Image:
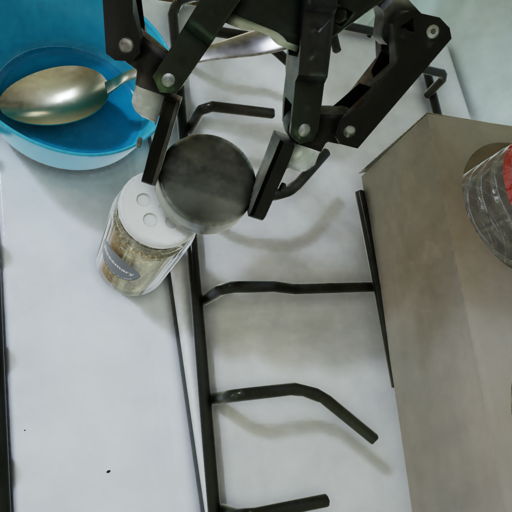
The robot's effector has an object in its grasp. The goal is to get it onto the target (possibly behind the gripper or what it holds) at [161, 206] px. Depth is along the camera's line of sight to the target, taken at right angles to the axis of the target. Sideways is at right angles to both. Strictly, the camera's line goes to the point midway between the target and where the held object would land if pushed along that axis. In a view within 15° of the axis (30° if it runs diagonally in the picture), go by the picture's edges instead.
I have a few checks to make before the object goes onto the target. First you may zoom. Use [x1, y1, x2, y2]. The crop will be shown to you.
[90, 120, 310, 340]
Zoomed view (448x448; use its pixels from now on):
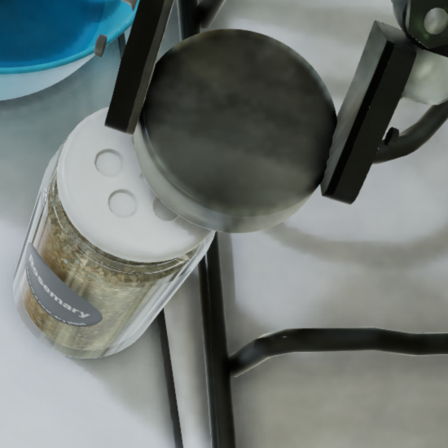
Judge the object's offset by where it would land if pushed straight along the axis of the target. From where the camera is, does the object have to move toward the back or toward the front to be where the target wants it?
front
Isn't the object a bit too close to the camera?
No
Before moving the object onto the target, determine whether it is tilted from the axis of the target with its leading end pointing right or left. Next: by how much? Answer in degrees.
right, 3 degrees
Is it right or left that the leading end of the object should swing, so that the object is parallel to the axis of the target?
left
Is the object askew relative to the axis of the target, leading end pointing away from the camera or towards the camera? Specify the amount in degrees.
away, 5 degrees
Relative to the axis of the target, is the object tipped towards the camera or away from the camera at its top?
towards
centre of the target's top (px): x=145, y=177
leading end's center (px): x=230, y=142
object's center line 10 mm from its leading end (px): x=238, y=125
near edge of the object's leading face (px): x=185, y=220
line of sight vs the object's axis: 25 degrees
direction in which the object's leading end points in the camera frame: [-0.28, 0.26, 0.92]
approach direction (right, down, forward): [-0.37, 0.30, 0.88]
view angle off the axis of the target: 26 degrees
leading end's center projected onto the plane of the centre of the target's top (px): x=224, y=152
